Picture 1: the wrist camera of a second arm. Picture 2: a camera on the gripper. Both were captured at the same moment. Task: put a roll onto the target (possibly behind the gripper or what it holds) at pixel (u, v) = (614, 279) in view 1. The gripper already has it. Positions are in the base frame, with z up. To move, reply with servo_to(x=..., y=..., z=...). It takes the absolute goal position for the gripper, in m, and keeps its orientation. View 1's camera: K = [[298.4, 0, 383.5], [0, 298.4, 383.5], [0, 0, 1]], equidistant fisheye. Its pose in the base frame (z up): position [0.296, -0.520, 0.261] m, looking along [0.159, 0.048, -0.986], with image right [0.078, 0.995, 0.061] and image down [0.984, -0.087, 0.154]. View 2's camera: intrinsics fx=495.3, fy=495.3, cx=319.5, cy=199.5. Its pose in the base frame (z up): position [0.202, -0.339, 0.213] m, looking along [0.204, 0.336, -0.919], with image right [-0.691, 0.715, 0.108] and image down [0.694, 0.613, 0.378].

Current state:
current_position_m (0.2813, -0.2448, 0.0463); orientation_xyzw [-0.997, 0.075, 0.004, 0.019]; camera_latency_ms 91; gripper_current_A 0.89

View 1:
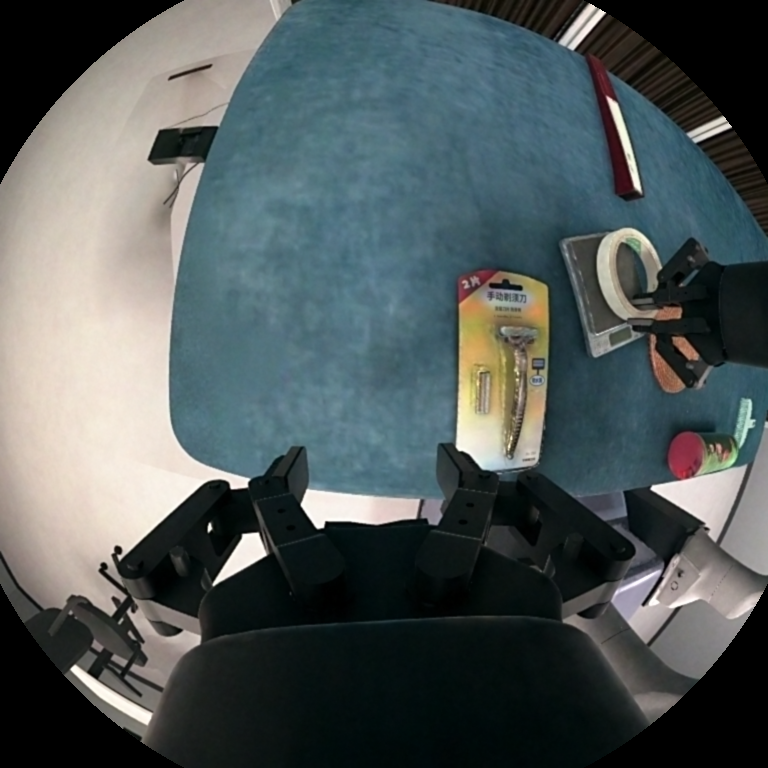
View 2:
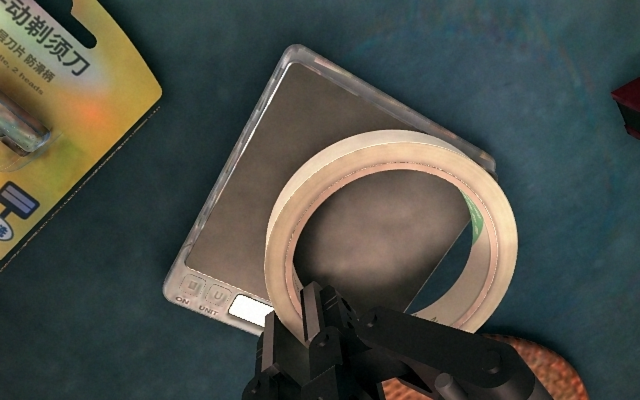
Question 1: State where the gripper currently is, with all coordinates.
(0.2813, -0.2448, 0.0463)
